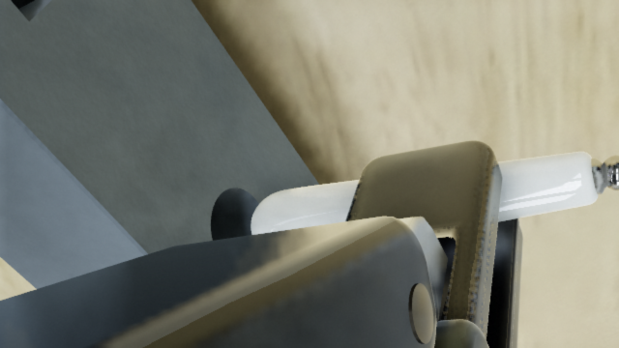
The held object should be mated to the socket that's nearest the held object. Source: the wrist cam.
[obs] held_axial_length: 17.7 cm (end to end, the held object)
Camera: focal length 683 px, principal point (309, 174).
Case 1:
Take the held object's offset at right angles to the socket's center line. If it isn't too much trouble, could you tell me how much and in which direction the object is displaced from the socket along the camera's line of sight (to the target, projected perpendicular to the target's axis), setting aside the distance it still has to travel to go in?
6 mm toward the camera

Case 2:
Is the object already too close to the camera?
Yes

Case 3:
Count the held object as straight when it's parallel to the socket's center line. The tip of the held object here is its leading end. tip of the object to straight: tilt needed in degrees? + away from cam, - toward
+7°
